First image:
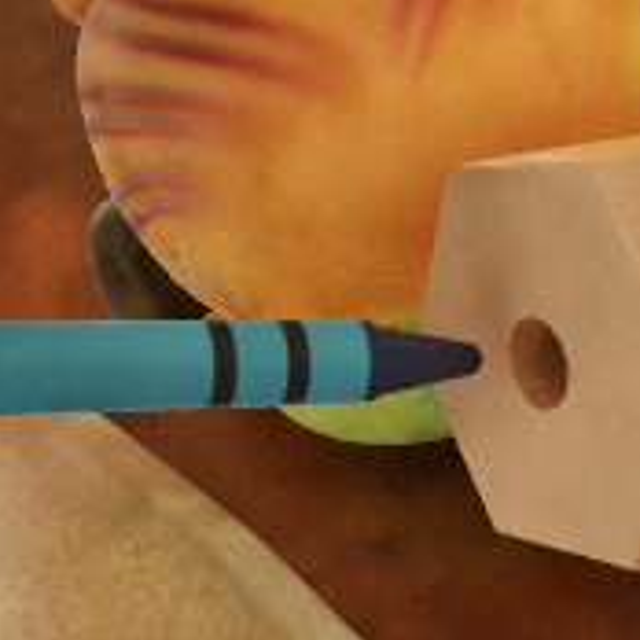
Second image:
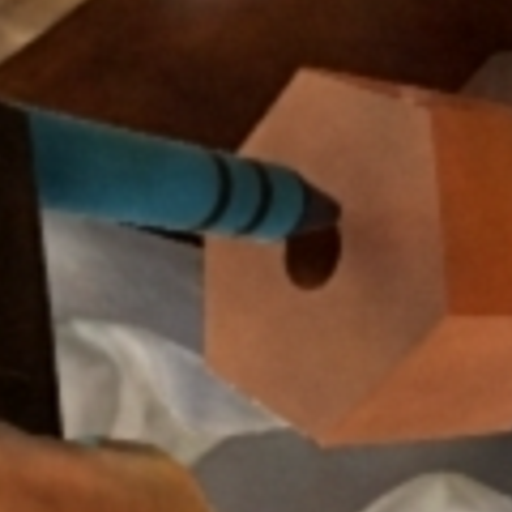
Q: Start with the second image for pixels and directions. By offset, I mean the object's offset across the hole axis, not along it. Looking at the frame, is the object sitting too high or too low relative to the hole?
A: Too high
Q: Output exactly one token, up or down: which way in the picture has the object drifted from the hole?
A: up
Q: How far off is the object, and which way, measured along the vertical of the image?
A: 4.2 mm toward the top
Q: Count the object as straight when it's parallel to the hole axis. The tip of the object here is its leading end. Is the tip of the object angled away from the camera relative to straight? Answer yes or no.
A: yes
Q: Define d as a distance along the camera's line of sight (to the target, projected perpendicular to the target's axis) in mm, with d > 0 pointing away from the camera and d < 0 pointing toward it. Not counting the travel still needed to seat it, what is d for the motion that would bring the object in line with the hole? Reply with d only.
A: 4.6
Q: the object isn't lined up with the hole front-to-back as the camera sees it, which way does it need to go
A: back, away from the camera
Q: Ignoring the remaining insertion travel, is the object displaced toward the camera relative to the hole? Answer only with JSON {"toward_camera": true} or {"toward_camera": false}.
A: {"toward_camera": true}
